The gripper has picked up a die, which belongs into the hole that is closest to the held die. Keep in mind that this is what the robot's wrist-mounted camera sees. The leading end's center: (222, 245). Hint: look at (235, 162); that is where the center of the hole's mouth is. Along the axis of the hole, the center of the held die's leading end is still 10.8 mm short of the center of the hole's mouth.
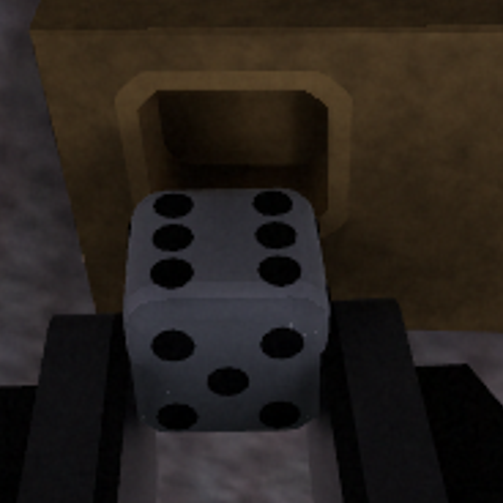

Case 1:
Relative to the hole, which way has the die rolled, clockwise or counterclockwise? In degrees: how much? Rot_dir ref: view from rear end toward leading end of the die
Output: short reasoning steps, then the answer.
Across its leading end, its midline runs from (138, 247) to (307, 244)
Matched to the hole, that would run from (139, 250) to (307, 241)
So it's rolled about 3° clockwise
=> clockwise, 3 degrees
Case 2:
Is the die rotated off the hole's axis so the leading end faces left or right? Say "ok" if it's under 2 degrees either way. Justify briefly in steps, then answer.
Leading end at (222, 245)
10 mm back along its center line: (226, 329)
If it were straight, that would be at (213, 338)
The difference has a component of 12.1 px right
At about 12.68 px/mm, that's 12.1 / 12.68 = 1.0 mm
Its rear end leans asin(1.0 / 10) = 6° that way, so its leading end points left
=> left
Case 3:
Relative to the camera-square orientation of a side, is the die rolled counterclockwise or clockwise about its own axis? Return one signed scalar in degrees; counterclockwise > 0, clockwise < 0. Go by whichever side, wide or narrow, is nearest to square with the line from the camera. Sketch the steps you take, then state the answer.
Across its leading end, its midline runs from (138, 247) to (307, 244)
Square to the camera, that would run from (139, 249) to (307, 242)
So it's rolled about 1° clockwise
=> -1
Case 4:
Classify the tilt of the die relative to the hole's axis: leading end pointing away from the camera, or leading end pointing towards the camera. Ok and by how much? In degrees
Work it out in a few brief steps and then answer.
Leading end at (222, 245)
10 mm back along its center line: (226, 329)
If it were straight, that would be at (213, 338)
The difference has a component of 8.9 px towards the camera
At about 7.8 px/mm, that's 8.9 / 7.8 = 1.1 mm
Its rear end leans asin(1.1 / 10) = 6° that way, so its leading end points away from the camera
=> away, 6 degrees
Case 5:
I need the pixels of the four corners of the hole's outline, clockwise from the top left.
(134, 89), (329, 88), (327, 227), (155, 224)
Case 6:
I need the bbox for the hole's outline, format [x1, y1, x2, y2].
[134, 88, 329, 227]
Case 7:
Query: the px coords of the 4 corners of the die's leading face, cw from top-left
(133, 181), (310, 176), (303, 304), (144, 308)
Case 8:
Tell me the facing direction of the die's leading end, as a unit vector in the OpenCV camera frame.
[-0.01, -0.60, 0.80]
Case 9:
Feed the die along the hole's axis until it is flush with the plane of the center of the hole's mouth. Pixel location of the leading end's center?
(231, 162)
